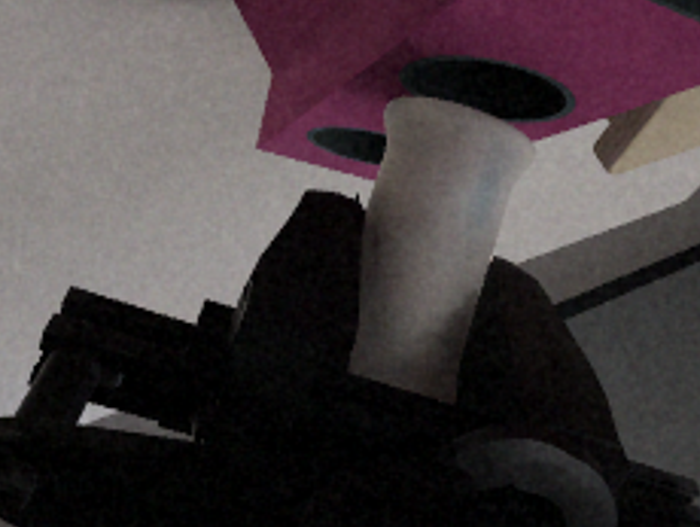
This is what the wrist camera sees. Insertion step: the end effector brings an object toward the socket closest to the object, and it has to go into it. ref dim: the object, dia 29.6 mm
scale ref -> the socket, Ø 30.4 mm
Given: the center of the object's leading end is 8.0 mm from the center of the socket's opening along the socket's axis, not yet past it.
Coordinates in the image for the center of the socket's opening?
(487,92)
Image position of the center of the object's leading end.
(462,129)
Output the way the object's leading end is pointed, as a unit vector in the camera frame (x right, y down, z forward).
[0.29, -0.94, 0.19]
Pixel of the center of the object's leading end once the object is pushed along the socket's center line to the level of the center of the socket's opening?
(468,89)
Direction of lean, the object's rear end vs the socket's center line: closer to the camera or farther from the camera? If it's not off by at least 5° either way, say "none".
none
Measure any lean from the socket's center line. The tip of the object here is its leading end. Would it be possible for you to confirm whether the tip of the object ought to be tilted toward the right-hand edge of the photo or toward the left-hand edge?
It ought to be tilted toward the left-hand edge.
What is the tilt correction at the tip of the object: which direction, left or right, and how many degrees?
Left, 7°
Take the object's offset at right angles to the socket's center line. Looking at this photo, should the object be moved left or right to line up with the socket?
It should be moved right.
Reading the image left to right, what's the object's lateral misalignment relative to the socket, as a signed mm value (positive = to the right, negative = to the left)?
-3.5 mm
